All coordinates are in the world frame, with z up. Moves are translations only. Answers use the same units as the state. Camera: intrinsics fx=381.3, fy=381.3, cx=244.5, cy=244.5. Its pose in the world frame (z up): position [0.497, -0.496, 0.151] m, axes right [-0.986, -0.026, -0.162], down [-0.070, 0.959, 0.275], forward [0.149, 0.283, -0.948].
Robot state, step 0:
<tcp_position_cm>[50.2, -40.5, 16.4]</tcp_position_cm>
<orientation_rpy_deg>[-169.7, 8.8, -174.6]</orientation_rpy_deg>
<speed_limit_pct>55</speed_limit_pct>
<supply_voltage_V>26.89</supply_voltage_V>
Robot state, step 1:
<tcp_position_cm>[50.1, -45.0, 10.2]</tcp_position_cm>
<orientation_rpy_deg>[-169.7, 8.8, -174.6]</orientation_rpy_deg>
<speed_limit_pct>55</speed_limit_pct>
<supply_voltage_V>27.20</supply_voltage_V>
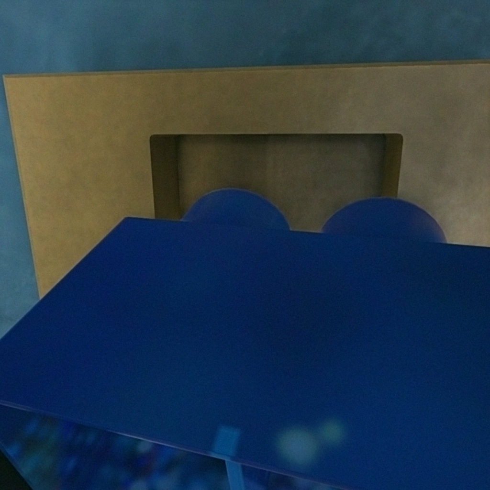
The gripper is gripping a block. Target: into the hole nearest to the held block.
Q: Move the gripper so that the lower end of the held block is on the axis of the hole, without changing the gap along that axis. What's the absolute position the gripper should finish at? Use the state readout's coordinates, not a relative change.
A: [51.2, -45.5, 10.2]

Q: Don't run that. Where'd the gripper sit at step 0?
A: [50.2, -40.5, 16.4]

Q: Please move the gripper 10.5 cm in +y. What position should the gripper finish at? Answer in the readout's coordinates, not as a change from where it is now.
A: [50.1, -34.5, 10.2]
